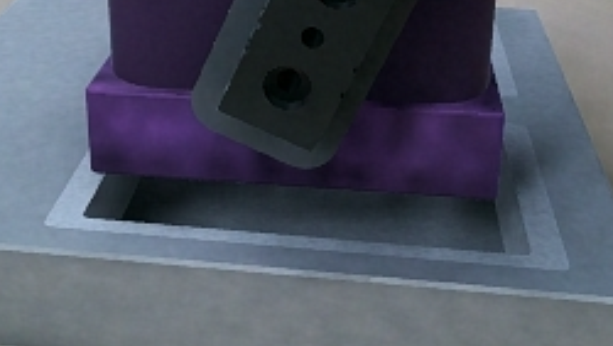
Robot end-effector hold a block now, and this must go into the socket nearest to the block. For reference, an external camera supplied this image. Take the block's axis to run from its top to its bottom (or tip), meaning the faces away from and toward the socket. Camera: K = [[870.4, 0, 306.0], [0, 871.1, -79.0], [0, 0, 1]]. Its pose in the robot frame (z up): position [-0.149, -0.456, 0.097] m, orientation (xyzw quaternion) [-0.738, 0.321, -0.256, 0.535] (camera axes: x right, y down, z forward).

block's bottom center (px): (300, 133)
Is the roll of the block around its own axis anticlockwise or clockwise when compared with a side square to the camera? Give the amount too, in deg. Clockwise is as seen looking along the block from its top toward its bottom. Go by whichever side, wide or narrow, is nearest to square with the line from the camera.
6° clockwise
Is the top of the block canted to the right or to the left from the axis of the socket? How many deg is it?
1° left
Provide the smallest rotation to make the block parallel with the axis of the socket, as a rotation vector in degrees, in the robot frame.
[1, 1, 0]
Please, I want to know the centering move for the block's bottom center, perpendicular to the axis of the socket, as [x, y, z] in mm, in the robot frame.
[-4.5, -6.7, 0.0]
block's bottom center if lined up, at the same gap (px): (312, 159)
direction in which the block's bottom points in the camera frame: [-0.01, 0.95, 0.30]
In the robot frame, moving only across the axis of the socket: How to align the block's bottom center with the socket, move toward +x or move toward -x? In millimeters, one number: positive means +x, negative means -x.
-4.5
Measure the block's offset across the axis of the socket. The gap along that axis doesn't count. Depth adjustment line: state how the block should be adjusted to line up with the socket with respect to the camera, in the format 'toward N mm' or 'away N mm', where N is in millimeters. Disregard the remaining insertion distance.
toward 7.7 mm
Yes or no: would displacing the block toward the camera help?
Yes
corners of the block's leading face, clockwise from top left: (145, 79), (478, 98), (497, 202), (89, 174)
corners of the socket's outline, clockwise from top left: (142, 103), (501, 130), (532, 256), (81, 217)
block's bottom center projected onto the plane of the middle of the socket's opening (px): (299, 143)
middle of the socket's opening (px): (311, 169)
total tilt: 1°
